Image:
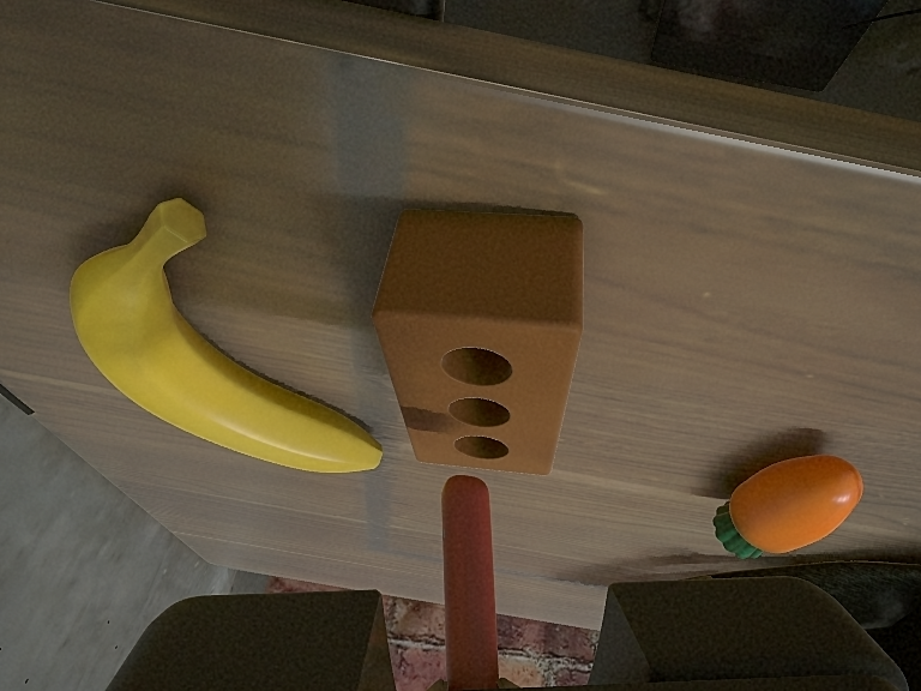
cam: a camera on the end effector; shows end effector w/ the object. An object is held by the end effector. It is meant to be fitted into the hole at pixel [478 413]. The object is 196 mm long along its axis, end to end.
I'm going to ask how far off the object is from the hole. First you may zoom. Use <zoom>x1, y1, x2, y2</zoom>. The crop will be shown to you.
<zoom>250, 330, 590, 670</zoom>
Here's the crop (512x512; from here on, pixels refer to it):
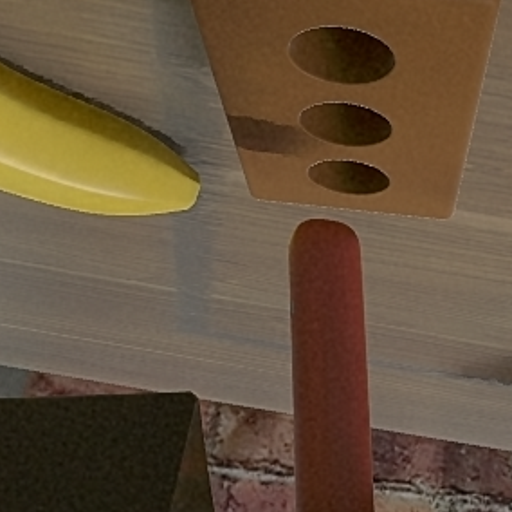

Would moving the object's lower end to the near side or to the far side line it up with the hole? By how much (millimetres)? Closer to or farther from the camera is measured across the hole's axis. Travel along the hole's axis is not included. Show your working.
Leading end at [323, 224], hole at [344, 125]
Gap along the axis ≈ 18.8 mm
Pushed straight in, it lands at [334, 144]
Its miss has a component of 20.7 px to the far side
Scale that way ≈ 2.04 px/mm
Offset = 20.7 / 2.04 = 10.1 mm
Final answer: near side, 10.1 mm

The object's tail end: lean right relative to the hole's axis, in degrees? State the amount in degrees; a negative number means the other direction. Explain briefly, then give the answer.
Leading end at [323, 224]
30 mm back along its center line: [317, 371]
If it were straight, that would be at [303, 374]
The difference has a component of 13.5 px right
At about 5.23 px/mm, that's 13.5 / 5.23 = 2.6 mm
Its tail end leans asin(2.6 / 30) = 5° that way, so its leading end points left
Final answer: 5

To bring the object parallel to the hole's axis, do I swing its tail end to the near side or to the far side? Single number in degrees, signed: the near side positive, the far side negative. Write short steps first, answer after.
If it were straight, the object would be seen about 70° from end-on
It's seen about 65° from end-on
Its tail end leans 70 - 65 = 5° to the near side, so its leading end points to the far side
Final answer: -5

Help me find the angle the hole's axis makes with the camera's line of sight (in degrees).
63°

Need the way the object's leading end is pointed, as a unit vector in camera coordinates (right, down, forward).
[0.04, -0.77, 0.63]

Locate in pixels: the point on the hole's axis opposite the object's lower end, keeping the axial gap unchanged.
[334, 208]
